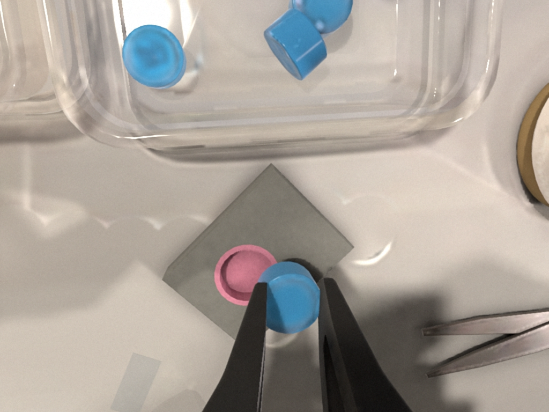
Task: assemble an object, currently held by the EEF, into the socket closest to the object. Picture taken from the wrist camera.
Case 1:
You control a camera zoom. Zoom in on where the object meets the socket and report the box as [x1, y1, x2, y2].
[170, 160, 360, 350]
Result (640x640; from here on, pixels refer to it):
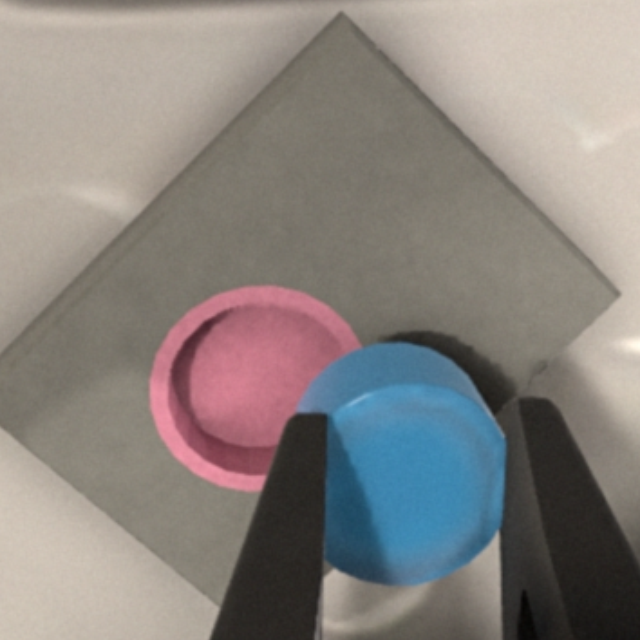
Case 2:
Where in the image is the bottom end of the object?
(388, 433)
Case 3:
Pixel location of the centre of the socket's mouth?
(260, 390)
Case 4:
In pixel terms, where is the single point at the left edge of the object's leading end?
(290, 451)
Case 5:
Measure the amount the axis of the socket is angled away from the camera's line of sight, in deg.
24°
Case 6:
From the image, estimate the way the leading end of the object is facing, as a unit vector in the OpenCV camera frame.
[-0.11, -0.21, 0.97]
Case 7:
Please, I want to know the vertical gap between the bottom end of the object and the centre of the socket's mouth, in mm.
15.1 mm
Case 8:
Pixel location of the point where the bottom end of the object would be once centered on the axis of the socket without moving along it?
(264, 454)
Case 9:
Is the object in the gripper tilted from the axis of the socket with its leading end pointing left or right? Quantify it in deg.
Left, 1°
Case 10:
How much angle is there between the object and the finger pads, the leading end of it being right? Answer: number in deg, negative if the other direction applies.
-6
